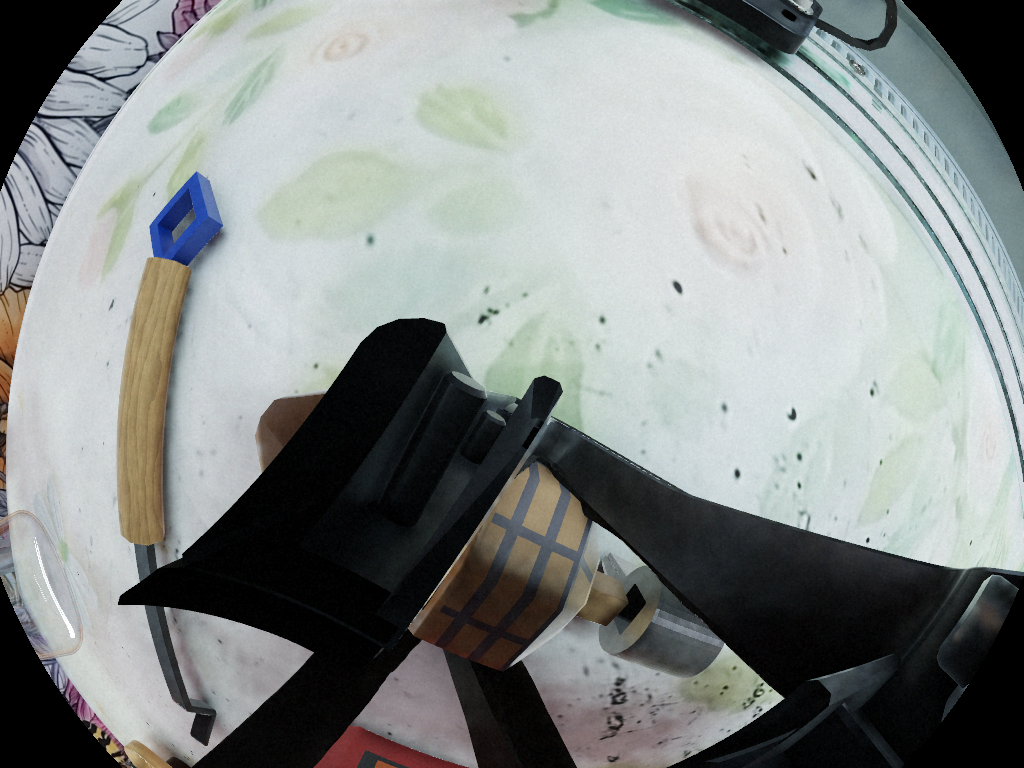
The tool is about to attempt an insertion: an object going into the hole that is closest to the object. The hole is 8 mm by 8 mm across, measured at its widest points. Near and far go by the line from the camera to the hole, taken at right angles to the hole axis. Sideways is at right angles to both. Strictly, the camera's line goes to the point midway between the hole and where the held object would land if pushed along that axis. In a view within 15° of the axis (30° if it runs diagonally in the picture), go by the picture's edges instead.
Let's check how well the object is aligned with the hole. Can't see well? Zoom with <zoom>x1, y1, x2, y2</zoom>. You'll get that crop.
<zoom>450, 470, 690, 710</zoom>
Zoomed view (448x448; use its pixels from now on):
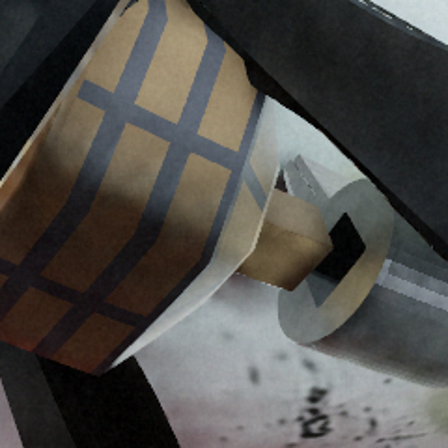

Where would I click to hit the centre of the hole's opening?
(332,259)

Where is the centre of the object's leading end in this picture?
(306,249)

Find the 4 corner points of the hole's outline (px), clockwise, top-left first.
(345,210), (367,248), (317,309), (301,268)

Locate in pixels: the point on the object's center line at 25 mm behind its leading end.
(88,157)

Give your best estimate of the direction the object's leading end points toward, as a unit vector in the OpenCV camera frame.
[0.86, 0.50, 0.07]

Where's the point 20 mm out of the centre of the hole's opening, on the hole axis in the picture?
(160,177)

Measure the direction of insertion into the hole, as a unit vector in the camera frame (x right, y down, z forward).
[0.86, 0.51, -0.05]

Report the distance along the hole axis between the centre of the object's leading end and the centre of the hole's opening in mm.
2.0 mm

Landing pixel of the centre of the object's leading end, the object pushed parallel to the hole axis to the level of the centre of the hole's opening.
(321,256)

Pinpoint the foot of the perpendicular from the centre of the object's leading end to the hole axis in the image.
(316,252)

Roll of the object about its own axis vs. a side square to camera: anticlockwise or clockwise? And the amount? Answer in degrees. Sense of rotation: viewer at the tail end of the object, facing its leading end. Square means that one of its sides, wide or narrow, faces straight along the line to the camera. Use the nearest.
Clockwise, 32.3°

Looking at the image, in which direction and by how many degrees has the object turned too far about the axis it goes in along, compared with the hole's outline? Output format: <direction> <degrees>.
clockwise 8.4

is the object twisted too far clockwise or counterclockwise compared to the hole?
clockwise

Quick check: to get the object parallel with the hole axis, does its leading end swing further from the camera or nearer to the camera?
Nearer

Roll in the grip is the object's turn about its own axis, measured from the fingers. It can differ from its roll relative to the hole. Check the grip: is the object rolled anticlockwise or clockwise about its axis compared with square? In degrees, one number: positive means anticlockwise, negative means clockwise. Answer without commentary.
0.9

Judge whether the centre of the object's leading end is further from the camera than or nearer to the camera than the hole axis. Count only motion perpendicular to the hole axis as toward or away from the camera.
Further

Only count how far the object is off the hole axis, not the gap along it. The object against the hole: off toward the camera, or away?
away

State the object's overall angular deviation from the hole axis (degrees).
6.8°
